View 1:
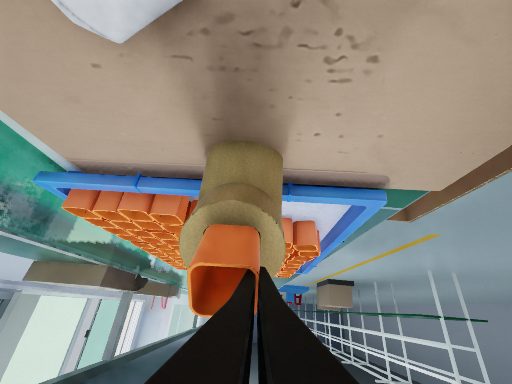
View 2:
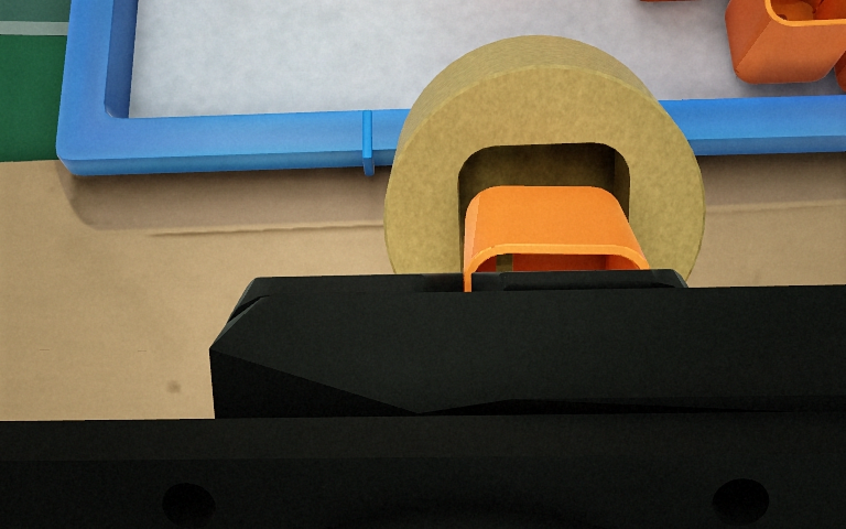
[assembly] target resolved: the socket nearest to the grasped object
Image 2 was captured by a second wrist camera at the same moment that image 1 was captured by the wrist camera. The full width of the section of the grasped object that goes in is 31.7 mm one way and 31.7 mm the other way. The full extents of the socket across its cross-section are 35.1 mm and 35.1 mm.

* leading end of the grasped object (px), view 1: (232, 247)
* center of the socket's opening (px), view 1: (232, 250)
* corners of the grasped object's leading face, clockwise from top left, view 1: (205, 222), (259, 225), (256, 269), (206, 266)
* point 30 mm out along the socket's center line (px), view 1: (224, 285)
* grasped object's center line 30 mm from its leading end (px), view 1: (224, 284)
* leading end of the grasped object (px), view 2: (541, 256)
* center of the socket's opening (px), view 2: (543, 225)
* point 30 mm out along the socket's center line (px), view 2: (556, 285)
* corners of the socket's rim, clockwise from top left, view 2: (456, 147), (631, 140), (625, 300), (461, 304)
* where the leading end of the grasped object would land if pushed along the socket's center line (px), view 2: (540, 249)
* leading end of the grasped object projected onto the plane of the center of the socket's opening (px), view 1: (233, 243)
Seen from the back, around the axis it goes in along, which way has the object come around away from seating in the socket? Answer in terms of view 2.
Clockwise
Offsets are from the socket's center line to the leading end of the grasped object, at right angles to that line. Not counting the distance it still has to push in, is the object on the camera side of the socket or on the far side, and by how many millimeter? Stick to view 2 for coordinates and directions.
On the far side, 4.9 mm.
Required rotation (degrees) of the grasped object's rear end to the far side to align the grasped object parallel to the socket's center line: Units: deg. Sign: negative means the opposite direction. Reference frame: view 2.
1
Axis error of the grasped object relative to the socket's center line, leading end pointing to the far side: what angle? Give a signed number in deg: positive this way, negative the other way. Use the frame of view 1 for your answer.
-1
